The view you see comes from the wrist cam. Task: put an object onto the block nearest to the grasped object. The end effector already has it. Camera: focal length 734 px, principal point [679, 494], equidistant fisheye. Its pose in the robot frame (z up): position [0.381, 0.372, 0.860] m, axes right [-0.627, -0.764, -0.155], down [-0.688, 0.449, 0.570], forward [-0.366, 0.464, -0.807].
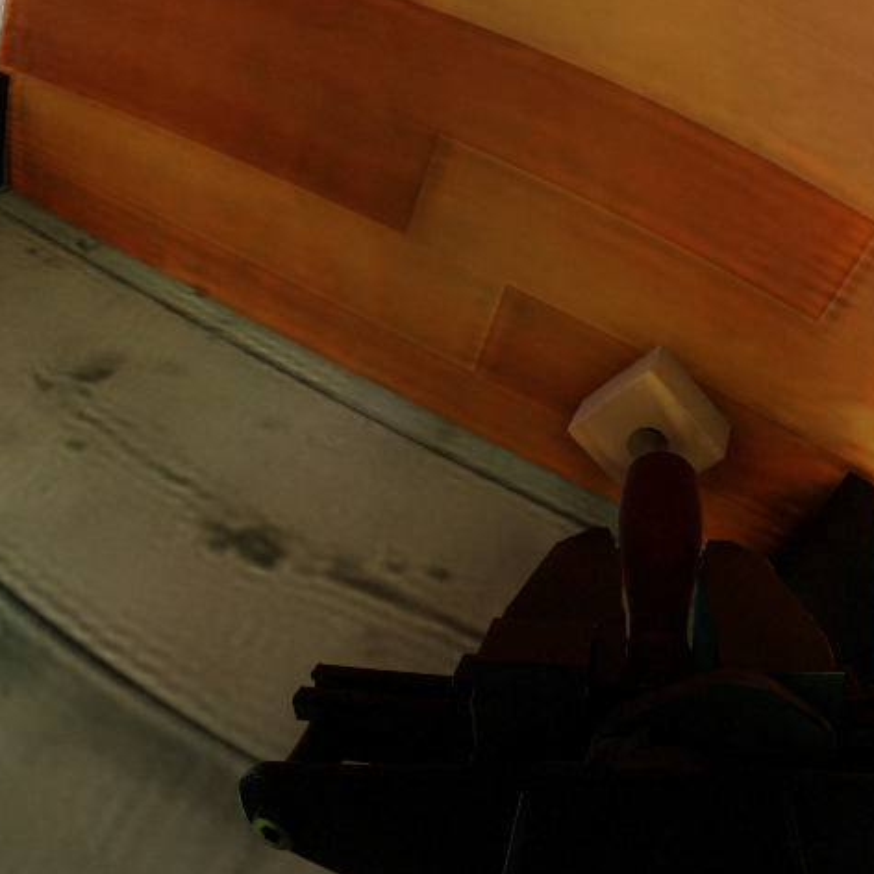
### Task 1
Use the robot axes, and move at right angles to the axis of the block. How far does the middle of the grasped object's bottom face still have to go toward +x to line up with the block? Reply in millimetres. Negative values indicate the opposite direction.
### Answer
4.3
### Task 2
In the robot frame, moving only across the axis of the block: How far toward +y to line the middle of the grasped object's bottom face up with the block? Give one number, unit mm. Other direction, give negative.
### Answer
5.7
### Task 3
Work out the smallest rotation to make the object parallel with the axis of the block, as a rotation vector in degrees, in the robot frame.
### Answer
[-7, 7, 0]
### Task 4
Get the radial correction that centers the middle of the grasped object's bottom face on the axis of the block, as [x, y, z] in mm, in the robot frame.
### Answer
[4.3, 5.7, 0.0]
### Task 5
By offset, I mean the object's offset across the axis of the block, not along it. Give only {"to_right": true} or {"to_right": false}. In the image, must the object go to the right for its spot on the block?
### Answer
{"to_right": false}
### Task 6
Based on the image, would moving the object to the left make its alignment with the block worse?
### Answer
No
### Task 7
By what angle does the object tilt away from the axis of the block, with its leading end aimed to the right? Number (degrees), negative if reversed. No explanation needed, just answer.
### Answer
-9
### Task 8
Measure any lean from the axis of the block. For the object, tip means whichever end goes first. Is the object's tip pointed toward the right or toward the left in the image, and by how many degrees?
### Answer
Toward the left, 9°
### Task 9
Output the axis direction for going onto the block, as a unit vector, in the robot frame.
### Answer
[0.00, 0.00, -1.00]
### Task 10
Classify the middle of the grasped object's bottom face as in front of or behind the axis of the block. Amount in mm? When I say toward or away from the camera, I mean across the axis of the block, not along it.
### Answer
In front, 2.3 mm
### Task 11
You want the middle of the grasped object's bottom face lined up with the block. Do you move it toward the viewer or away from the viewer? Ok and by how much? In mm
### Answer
Away, 2.3 mm
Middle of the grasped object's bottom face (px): [660, 481]
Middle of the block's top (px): [644, 443]
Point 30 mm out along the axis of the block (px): [618, 514]
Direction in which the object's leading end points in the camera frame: [-0.01, -0.59, 0.81]
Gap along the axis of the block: 16.2 mm
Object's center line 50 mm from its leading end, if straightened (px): [612, 634]
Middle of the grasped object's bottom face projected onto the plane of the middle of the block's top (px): [672, 445]
